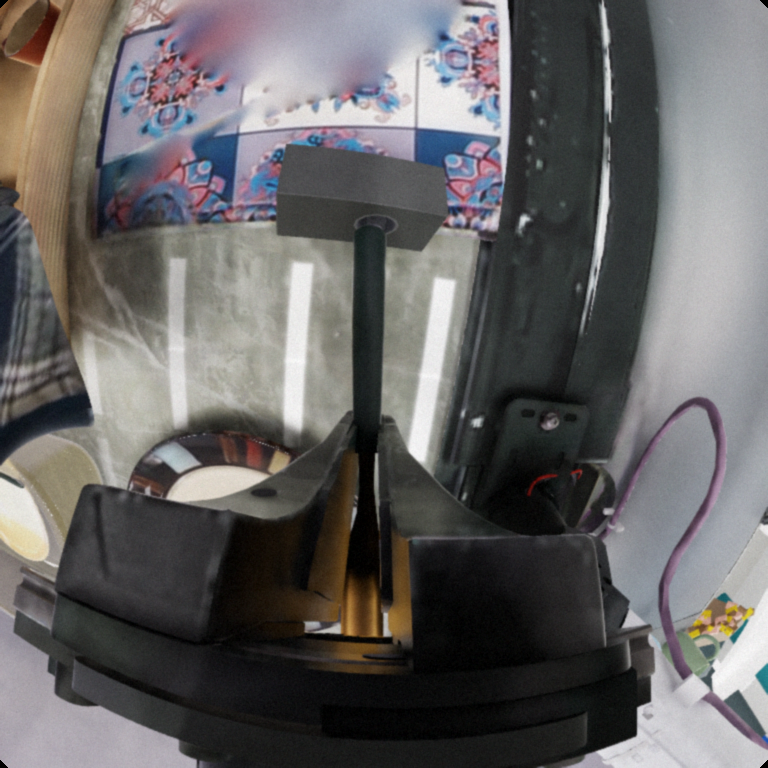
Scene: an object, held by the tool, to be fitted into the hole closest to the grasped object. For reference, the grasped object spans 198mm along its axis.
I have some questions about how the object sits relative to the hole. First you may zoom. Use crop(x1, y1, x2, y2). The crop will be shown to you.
crop(270, 130, 480, 340)
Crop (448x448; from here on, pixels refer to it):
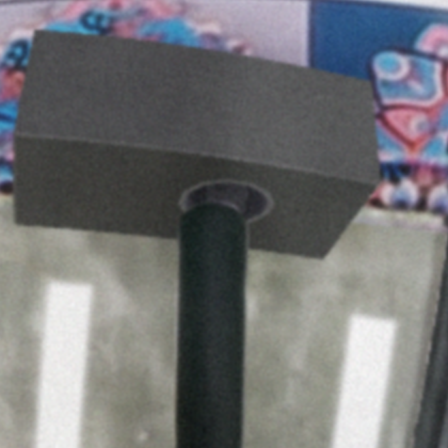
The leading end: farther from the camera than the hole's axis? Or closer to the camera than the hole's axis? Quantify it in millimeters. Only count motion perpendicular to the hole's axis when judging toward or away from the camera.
closer, 11 mm
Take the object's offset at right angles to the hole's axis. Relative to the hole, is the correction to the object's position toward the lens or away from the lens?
Away from the lens
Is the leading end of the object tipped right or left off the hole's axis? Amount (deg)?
0 degrees
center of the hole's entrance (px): [226, 203]
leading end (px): [213, 208]
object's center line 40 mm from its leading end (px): [209, 400]
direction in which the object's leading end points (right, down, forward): [0.01, -0.99, 0.16]
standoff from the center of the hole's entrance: 8 mm
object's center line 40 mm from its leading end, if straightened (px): [208, 400]
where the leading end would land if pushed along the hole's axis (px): [214, 174]
